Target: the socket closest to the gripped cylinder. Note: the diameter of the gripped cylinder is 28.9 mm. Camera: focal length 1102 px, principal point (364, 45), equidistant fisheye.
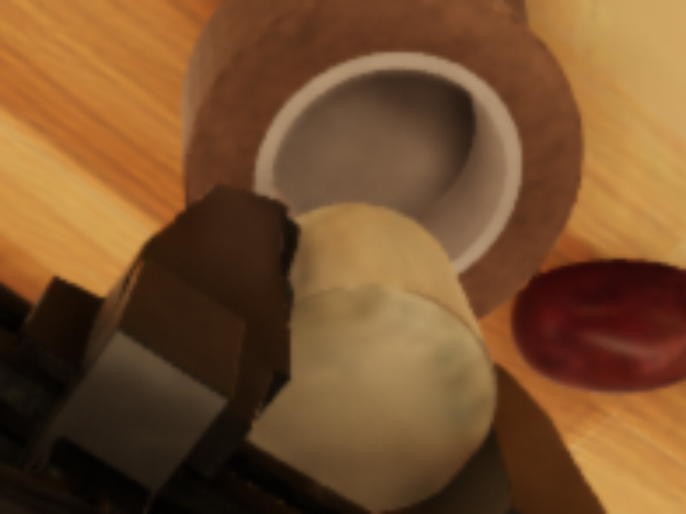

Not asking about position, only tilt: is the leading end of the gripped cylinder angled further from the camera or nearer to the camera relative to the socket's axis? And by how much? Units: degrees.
Further, 11°
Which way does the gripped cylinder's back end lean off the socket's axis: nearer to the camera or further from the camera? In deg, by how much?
Nearer, 11°
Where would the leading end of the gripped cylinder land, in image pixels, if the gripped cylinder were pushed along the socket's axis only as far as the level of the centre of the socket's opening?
(333, 247)
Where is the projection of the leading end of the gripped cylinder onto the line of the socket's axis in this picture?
(413, 233)
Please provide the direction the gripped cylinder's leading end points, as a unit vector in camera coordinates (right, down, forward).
[-0.07, -0.15, 0.99]
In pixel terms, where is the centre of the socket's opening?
(390, 181)
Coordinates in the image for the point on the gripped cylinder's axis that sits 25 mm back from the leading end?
(363, 387)
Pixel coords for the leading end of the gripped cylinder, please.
(350, 304)
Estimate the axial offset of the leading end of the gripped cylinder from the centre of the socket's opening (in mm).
16.0 mm
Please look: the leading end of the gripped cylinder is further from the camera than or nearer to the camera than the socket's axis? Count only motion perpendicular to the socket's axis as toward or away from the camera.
Further
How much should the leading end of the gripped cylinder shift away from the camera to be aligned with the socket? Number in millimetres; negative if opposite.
-7.0
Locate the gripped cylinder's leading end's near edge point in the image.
(314, 207)
